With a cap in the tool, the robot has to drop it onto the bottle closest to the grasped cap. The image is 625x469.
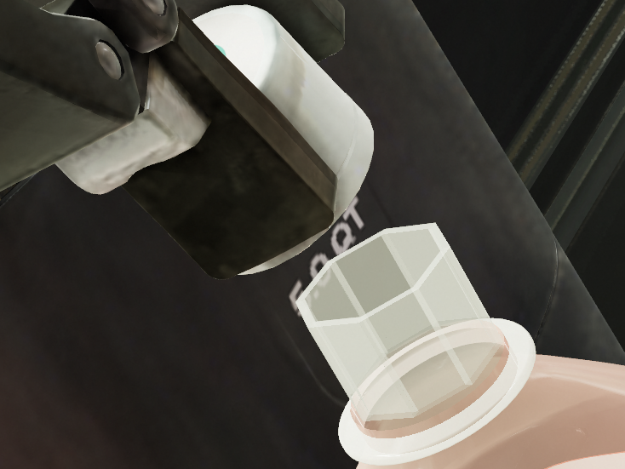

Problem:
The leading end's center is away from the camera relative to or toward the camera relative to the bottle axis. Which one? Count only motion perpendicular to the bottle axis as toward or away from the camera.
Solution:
toward
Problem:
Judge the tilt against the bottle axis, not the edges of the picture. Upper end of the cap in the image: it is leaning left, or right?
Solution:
left
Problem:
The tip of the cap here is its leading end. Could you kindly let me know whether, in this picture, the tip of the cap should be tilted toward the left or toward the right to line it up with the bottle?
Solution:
The tip should be tilted toward the left.
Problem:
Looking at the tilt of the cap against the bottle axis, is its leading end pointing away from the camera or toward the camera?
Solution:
away
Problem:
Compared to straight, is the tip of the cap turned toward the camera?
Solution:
No
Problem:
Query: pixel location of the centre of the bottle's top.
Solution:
(372,274)
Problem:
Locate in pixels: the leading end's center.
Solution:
(286,188)
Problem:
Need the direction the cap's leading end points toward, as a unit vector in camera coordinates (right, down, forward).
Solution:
[0.54, 0.61, 0.58]
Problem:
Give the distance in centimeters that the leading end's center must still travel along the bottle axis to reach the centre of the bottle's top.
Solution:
2.0 cm
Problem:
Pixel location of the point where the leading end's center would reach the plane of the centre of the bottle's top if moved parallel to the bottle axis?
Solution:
(352,300)
